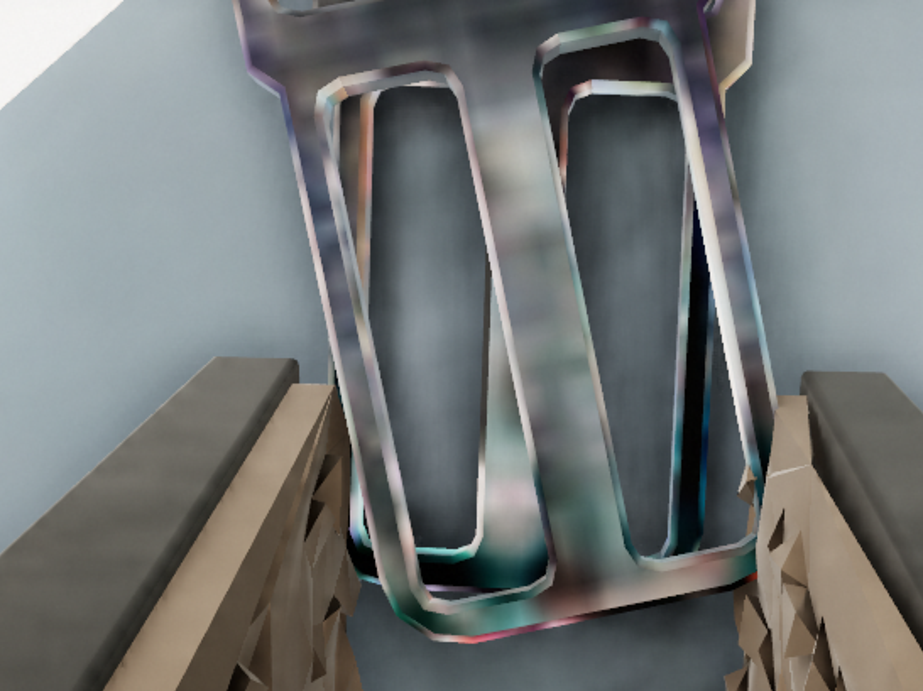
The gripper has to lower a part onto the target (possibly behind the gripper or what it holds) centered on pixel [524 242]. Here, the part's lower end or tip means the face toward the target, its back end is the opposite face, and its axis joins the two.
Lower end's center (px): [528, 232]
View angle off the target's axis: 2.9 degrees
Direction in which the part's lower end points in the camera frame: [-0.02, -0.03, 1.00]
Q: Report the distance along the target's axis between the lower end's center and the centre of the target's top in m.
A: Unclear when looking along the axis: probably 0.0000 to 0.0070 m. A side view would settle it.
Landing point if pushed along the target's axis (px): [531, 237]
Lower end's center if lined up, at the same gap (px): [520, 238]
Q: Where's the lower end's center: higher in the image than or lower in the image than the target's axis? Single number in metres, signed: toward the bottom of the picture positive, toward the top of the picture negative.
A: -0.0003
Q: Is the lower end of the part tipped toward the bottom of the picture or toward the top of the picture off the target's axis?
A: Down
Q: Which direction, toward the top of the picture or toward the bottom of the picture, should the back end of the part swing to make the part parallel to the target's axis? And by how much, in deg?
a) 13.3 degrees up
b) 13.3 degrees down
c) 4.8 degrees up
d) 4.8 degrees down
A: d
